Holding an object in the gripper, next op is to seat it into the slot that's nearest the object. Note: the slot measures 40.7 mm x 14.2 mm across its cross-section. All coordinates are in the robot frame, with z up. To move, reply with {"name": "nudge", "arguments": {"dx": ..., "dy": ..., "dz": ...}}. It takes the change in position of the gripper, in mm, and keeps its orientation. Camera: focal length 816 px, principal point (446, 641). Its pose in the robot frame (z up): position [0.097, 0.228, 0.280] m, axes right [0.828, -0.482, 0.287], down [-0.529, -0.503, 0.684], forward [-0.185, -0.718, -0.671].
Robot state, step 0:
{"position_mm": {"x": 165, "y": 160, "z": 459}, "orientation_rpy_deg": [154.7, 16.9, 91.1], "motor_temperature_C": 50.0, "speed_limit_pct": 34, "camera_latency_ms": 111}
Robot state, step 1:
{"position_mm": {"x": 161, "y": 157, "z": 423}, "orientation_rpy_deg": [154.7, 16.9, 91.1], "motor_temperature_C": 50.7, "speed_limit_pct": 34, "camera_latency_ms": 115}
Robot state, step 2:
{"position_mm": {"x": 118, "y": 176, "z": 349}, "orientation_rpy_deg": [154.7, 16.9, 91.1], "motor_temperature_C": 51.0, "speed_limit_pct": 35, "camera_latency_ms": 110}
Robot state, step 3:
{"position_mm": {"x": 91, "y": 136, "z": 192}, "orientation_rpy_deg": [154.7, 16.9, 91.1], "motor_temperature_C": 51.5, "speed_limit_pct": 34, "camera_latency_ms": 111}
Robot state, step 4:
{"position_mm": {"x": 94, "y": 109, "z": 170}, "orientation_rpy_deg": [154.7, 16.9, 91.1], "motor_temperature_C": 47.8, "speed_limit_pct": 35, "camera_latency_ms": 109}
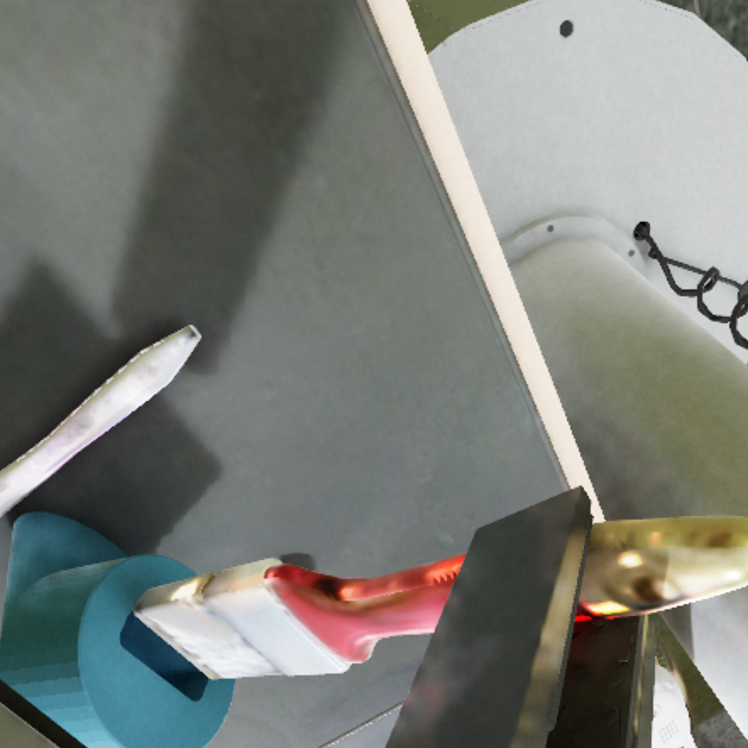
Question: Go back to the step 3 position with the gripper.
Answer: {"name": "nudge", "arguments": {"dx": -3, "dy": 27, "dz": 22}}
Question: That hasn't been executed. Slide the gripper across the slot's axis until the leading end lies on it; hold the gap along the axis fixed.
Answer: {"name": "nudge", "arguments": {"dx": -3, "dy": -4, "dz": 4}}
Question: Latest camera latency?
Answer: 109 ms
